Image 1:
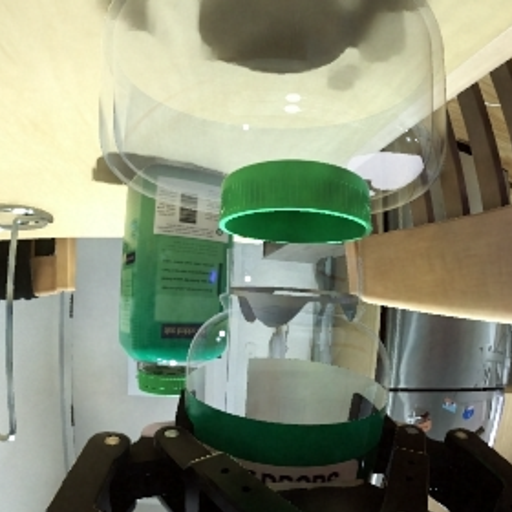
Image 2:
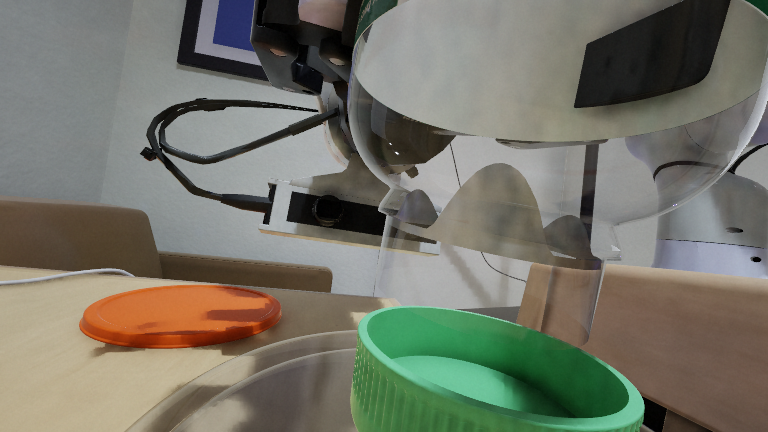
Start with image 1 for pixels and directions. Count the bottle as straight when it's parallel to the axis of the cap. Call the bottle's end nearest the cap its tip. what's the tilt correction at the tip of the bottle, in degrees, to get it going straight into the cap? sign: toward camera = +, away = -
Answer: -6°
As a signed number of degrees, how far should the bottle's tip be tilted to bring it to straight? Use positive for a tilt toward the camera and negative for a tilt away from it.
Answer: -6°
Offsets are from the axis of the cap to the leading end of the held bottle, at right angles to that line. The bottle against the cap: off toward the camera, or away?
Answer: toward the camera
